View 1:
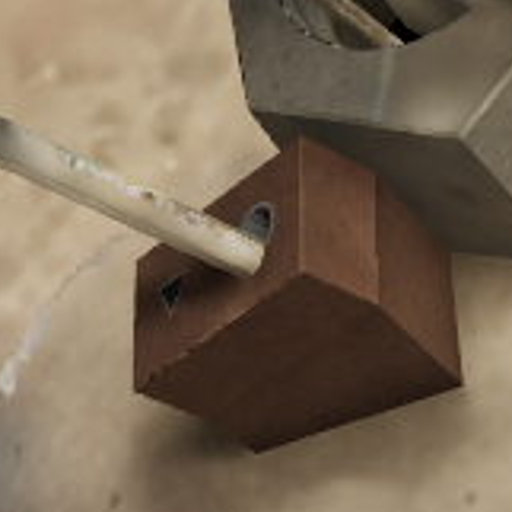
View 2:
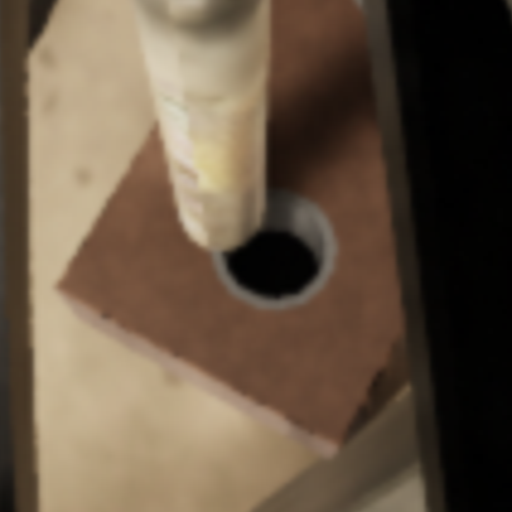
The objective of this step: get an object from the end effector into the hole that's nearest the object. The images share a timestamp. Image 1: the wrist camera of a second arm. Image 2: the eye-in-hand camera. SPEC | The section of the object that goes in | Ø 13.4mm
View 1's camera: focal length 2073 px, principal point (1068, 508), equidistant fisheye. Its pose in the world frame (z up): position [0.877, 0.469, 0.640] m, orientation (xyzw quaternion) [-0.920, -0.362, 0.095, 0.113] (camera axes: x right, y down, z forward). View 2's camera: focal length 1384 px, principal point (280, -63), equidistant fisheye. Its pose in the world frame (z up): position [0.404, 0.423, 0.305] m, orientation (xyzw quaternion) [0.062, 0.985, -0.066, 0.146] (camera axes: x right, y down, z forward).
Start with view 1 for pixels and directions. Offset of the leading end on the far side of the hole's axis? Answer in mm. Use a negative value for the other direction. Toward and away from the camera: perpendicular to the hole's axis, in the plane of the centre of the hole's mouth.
-5.8
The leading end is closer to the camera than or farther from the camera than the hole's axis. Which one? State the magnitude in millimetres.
5.8 mm closer
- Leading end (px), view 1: (250, 258)
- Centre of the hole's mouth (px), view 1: (255, 230)
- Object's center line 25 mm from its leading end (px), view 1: (189, 230)
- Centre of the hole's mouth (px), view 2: (274, 248)
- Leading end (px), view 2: (221, 209)
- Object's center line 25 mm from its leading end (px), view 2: (218, 170)
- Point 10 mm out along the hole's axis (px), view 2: (274, 235)
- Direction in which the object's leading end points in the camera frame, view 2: [-0.02, 0.41, 0.91]
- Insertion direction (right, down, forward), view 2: [-0.01, 0.42, 0.91]
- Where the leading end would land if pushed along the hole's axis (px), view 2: (221, 211)
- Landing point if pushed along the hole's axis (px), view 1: (252, 259)
